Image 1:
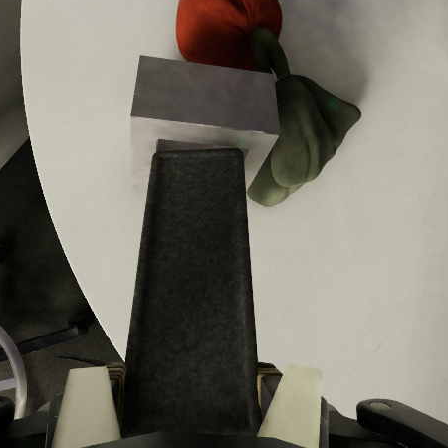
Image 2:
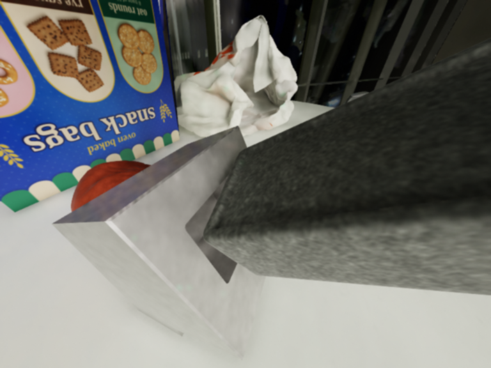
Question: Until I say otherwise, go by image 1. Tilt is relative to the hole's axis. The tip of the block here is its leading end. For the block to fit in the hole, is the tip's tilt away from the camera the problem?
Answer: Yes

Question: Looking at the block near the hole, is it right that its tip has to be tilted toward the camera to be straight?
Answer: Yes

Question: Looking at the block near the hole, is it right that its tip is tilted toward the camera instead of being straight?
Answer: No

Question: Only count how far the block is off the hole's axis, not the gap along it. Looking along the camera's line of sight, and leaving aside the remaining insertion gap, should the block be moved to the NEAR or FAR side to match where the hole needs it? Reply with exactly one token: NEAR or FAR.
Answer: FAR

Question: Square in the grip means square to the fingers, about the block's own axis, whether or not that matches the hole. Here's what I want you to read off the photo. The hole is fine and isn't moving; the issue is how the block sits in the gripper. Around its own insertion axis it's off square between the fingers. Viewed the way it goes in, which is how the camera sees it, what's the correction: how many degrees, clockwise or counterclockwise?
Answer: 6 degrees clockwise

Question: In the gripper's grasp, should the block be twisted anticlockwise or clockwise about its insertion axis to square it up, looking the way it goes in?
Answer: Clockwise

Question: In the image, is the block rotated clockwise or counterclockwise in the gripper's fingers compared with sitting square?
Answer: counterclockwise

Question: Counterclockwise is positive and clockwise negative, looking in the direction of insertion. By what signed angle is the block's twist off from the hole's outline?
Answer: +14°

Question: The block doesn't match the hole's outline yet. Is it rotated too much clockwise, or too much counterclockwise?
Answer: It's rotated too much counterclockwise.

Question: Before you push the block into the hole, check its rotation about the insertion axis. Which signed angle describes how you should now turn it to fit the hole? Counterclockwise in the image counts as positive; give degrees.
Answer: -14°
